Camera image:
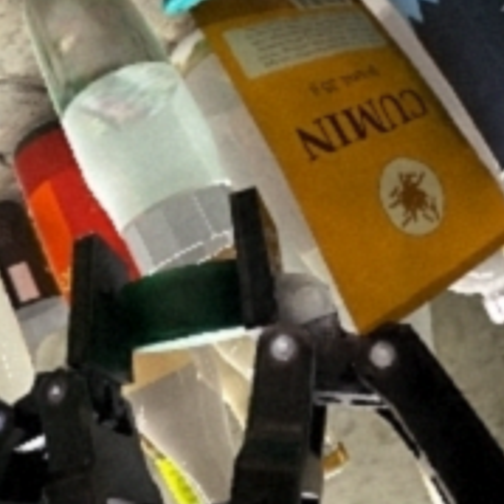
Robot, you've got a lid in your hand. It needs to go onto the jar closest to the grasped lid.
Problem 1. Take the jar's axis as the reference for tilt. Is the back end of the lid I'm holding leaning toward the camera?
Yes.

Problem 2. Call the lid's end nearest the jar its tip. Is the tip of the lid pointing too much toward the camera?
No

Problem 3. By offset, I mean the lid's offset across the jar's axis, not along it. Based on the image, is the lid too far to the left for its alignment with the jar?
Yes

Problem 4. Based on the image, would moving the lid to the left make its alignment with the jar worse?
Yes

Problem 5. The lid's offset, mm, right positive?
-4.7 mm

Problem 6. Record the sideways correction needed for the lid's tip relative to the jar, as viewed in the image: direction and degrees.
Left, 14.5°

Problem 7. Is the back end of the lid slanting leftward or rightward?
It slants leftward.
